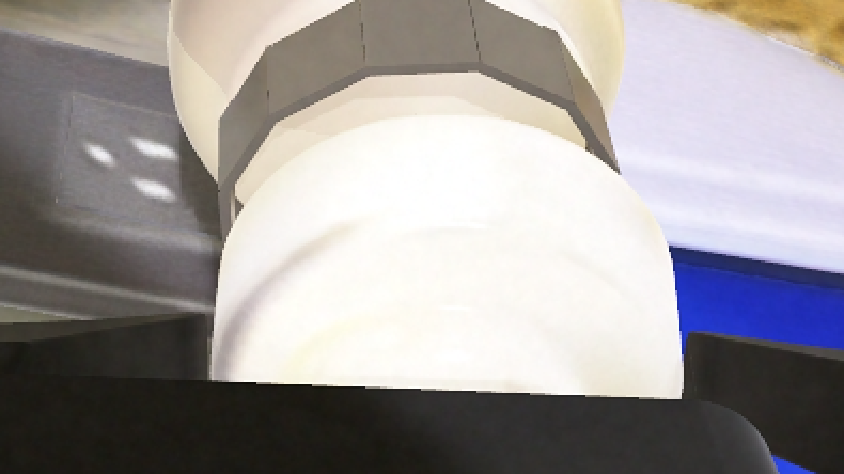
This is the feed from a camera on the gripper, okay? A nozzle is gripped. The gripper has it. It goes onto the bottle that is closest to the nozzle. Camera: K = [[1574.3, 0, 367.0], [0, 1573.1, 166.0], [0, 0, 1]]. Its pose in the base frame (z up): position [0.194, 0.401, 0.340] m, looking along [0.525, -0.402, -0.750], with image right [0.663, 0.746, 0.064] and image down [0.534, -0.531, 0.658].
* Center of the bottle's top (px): (419, 222)
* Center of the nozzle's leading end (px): (446, 293)
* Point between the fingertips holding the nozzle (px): (443, 377)
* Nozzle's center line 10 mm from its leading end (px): (446, 356)
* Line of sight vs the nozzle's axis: 46°
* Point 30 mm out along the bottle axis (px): (443, 410)
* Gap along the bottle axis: 11.7 mm
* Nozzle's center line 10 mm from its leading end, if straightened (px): (455, 356)
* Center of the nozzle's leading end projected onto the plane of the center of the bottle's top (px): (437, 225)
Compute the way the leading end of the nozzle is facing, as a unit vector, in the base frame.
[0.06, 0.08, -0.99]
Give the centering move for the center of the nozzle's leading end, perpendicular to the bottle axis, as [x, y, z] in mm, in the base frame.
[-1.9, -1.2, 0.0]
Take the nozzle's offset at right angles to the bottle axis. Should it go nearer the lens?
Yes
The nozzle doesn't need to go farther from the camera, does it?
No, it doesn't.
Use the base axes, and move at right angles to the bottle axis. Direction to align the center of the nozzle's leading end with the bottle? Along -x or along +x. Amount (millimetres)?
-x, 1.9 mm
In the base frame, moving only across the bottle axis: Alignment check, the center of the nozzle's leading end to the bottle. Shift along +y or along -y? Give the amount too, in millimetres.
-y, 1.2 mm
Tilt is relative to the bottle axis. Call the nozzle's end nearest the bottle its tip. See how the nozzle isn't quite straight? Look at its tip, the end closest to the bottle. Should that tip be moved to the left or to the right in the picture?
Left
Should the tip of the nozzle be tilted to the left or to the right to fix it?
The tip should be tilted to the left.
